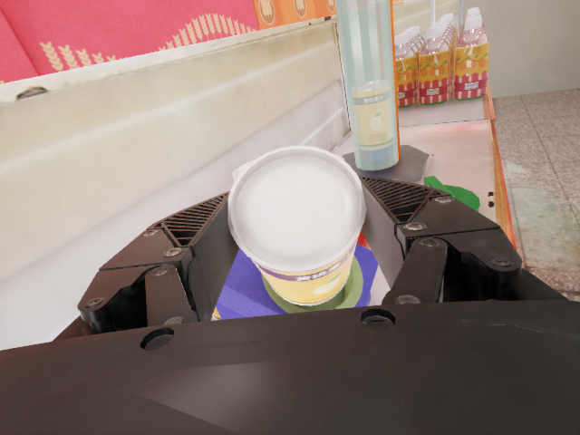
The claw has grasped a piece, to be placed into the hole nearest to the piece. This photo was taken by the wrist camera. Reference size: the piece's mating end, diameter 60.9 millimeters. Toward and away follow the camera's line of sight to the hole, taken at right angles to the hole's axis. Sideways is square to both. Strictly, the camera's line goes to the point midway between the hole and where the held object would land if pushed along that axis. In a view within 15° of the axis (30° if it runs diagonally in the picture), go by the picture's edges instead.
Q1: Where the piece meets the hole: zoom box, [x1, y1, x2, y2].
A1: [240, 140, 500, 400]
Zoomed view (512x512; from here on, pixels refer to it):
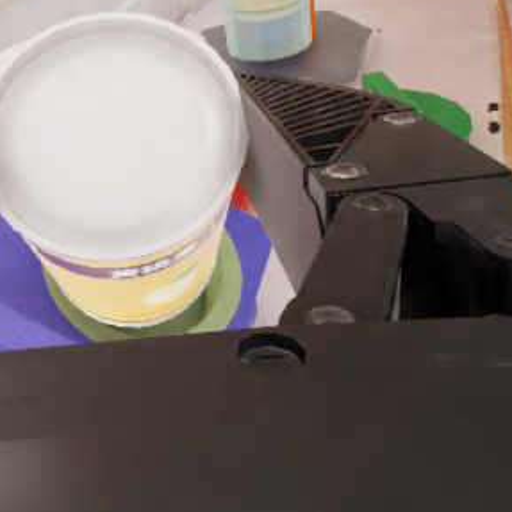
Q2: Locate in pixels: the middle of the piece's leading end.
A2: (131, 240)
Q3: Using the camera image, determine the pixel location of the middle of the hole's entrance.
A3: (143, 258)
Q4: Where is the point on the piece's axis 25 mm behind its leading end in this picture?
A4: (127, 219)
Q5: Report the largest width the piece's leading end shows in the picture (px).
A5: 169
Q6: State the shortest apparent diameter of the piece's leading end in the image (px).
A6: 163
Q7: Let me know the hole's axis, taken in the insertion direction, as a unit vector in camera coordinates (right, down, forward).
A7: [-0.17, 0.63, 0.76]
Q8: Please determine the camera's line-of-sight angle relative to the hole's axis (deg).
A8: 32.8
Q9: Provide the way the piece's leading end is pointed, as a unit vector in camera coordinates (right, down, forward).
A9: [0.11, 0.41, 0.91]
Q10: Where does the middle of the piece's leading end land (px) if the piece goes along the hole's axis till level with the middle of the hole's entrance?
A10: (121, 267)
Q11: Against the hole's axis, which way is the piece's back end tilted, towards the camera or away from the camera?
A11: Towards
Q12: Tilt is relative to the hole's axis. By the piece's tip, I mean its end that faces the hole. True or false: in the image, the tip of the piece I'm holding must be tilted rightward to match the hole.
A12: False
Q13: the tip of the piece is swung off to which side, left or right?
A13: right
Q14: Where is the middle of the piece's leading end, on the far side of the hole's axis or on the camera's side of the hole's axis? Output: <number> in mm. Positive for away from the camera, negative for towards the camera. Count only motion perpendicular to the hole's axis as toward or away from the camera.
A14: -8
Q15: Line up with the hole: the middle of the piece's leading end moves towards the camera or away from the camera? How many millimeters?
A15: 8 mm away
